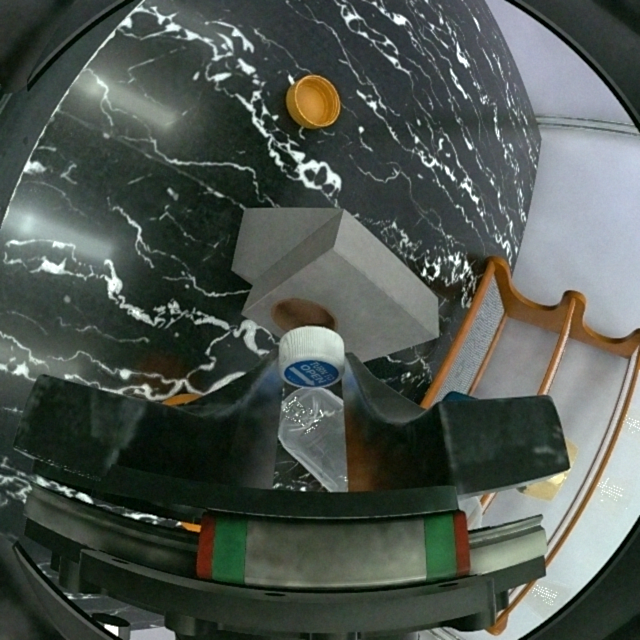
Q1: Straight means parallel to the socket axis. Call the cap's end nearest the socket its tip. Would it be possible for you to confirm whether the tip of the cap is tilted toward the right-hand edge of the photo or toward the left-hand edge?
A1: It is tilted toward the left-hand edge.
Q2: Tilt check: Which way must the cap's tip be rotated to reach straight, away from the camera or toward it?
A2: The tip must be rotated 7° toward the camera.
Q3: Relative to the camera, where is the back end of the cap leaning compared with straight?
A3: Toward the camera
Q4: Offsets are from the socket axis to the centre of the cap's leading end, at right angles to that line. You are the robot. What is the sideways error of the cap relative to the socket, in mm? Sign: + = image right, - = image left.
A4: +7 mm
